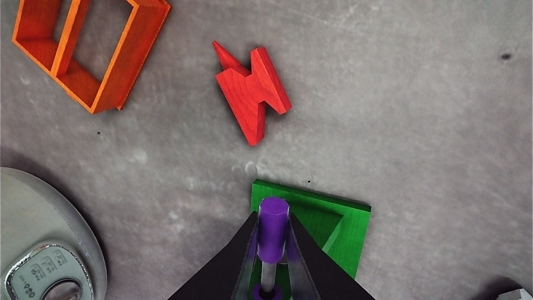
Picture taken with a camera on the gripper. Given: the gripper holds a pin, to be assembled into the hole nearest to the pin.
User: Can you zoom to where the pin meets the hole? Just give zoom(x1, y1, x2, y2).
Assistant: zoom(220, 200, 320, 300)
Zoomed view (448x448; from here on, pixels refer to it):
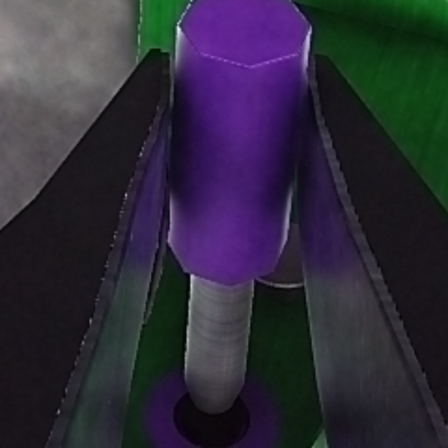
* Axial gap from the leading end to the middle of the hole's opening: 0.8 mm
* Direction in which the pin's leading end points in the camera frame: [-0.06, 0.87, 0.48]
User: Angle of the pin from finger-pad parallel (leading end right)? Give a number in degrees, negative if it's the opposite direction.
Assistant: -0.5
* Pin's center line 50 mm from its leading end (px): [237, 110]
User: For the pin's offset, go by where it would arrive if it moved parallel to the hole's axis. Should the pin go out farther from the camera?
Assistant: No
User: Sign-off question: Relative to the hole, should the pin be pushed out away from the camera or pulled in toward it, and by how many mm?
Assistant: In toward the camera, 2.8 mm
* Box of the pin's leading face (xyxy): [188, 374, 237, 417]
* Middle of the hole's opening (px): [211, 417]
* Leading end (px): [212, 395]
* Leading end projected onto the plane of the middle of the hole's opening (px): [212, 400]
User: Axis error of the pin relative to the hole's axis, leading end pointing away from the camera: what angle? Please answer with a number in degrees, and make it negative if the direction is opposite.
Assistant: 6.1
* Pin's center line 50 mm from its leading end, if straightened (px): [236, 82]
